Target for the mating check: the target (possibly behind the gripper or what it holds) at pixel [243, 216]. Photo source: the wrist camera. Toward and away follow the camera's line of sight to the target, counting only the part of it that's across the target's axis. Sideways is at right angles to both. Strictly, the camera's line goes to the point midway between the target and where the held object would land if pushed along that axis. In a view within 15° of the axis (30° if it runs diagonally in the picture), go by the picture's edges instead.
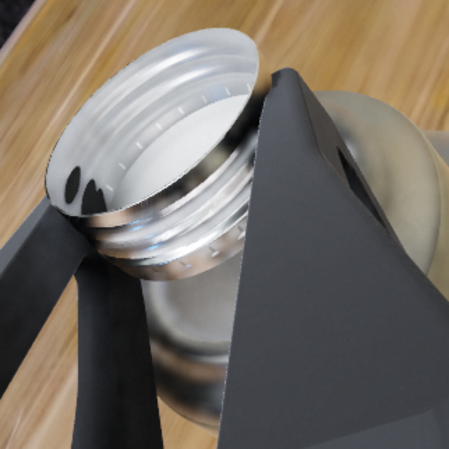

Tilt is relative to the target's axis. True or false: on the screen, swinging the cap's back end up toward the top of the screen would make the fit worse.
True

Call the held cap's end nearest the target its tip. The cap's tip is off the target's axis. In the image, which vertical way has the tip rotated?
Down

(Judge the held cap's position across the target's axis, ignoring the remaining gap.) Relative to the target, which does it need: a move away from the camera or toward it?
away

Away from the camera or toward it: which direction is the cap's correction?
Away from the camera.

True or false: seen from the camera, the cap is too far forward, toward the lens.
True

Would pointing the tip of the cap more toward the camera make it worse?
Yes
